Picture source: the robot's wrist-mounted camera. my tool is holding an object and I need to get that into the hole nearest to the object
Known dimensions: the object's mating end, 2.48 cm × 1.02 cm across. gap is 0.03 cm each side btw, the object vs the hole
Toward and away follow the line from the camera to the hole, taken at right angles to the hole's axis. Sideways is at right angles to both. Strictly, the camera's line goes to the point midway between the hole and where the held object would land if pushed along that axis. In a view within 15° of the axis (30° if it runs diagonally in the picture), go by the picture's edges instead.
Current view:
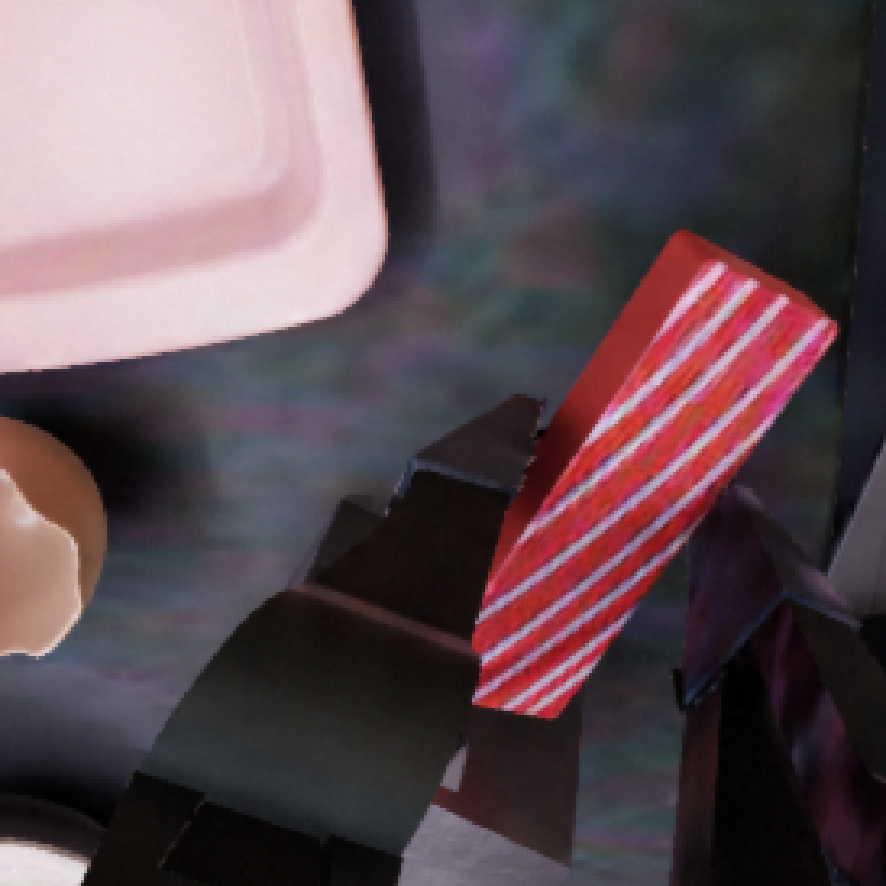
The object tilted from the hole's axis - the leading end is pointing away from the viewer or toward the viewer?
toward
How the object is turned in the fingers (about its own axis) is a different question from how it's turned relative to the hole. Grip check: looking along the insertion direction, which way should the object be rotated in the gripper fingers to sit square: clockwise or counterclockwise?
Clockwise
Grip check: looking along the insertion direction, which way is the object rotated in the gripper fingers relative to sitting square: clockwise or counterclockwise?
Counterclockwise
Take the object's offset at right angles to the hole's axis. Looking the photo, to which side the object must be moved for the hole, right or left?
Left
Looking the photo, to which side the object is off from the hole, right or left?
Right
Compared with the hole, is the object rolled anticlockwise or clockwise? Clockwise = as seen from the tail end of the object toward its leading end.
anticlockwise
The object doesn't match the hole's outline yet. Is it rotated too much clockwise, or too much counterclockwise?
It's rotated too much counterclockwise.
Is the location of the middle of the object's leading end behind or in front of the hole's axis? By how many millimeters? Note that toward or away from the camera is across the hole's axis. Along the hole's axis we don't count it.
behind, 6 mm
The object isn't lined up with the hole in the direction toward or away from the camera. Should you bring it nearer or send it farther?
Nearer
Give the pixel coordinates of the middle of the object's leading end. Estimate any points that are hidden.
(480, 684)
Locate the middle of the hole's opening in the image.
(390, 730)
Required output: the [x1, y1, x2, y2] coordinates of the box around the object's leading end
[401, 645, 555, 721]
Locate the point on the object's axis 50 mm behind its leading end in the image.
(661, 423)
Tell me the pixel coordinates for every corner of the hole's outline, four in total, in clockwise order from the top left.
(324, 668), (469, 738), (458, 793), (304, 721)
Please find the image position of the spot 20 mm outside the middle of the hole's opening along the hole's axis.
(454, 647)
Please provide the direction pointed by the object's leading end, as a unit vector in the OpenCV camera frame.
[-0.53, 0.80, 0.29]
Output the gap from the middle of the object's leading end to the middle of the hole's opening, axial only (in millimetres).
13 mm
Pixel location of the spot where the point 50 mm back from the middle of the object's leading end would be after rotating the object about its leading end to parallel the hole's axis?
(666, 451)
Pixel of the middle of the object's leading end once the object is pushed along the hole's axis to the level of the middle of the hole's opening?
(440, 733)
